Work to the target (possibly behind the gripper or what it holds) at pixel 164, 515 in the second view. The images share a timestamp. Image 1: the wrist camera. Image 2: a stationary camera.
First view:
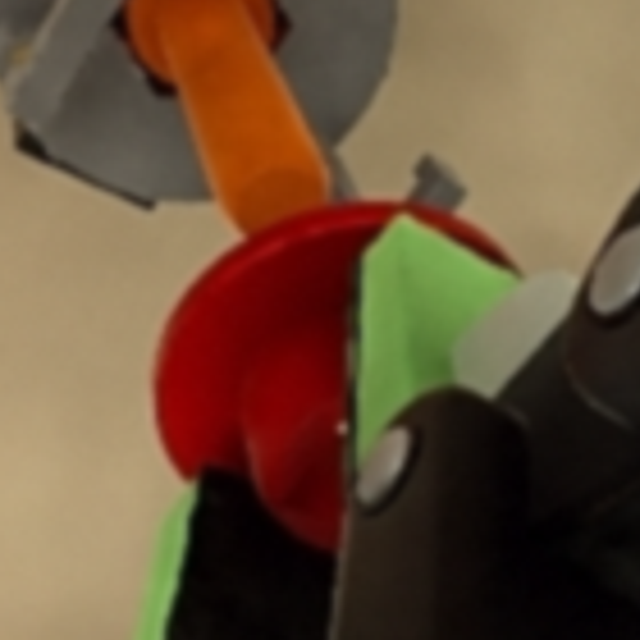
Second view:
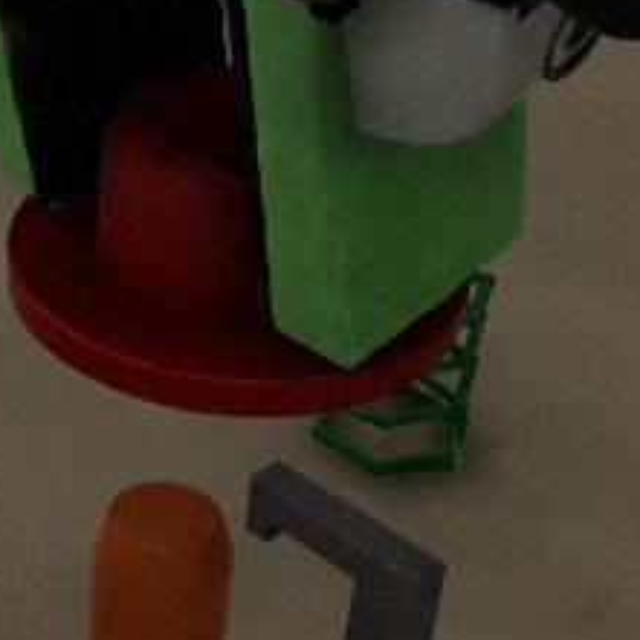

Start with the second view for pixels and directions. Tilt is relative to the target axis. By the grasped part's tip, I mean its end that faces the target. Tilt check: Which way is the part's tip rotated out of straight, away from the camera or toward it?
The tip is rotated 2° away from the camera.

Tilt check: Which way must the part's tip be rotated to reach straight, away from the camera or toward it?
The tip must be rotated 2° toward the camera.

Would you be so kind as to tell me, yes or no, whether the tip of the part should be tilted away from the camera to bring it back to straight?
No

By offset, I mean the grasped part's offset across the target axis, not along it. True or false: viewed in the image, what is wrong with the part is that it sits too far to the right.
True

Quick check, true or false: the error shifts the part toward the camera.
False

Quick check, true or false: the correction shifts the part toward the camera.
True

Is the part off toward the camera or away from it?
away
